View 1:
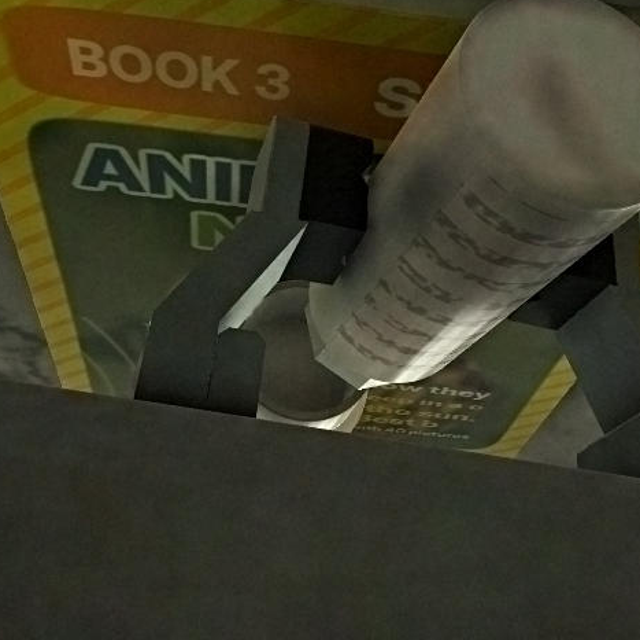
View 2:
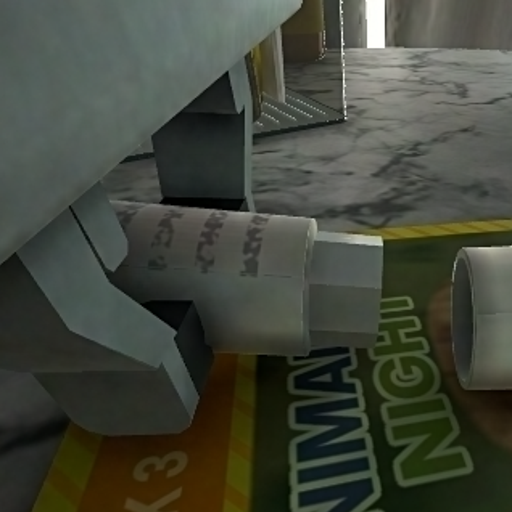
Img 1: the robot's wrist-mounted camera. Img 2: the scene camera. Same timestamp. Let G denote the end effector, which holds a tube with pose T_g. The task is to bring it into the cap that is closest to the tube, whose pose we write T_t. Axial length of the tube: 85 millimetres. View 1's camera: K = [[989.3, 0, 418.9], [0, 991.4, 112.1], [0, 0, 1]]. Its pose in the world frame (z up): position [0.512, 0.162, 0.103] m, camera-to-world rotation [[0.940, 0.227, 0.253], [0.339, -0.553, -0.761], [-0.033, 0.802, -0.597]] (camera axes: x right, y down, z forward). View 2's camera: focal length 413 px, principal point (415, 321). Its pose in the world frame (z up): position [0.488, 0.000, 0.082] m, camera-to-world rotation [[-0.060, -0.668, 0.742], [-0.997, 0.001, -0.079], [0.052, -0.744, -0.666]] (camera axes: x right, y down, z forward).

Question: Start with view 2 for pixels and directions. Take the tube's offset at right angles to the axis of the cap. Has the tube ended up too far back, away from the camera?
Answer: Yes
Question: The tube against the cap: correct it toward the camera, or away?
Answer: toward the camera
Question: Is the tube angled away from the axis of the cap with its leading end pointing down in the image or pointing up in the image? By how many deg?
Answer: 4.8 deg down
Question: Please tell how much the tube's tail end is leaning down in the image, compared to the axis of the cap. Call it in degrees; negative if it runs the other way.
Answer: -4.8
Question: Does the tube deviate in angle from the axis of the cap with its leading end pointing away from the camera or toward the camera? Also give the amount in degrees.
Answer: 4.9 deg away
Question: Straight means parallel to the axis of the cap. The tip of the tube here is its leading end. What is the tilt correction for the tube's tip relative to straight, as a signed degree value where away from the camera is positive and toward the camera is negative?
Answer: -4.9°
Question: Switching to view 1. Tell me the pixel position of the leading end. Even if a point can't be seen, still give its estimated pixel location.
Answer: (368, 324)
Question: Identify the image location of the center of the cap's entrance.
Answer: (304, 347)
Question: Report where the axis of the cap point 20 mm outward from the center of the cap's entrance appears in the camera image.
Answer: (333, 302)
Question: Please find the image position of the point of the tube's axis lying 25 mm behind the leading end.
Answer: (411, 276)
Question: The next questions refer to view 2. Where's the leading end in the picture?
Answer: (378, 292)
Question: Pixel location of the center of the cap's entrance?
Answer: (460, 318)
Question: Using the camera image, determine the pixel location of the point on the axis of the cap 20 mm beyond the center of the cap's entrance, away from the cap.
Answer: (362, 321)
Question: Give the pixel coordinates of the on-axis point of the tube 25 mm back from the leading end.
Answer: (256, 284)
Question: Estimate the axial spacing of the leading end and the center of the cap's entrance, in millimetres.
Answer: 16.8
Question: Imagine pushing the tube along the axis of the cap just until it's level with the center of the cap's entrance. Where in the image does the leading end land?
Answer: (456, 291)
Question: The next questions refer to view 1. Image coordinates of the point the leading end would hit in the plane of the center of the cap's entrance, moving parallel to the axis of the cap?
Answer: (342, 360)
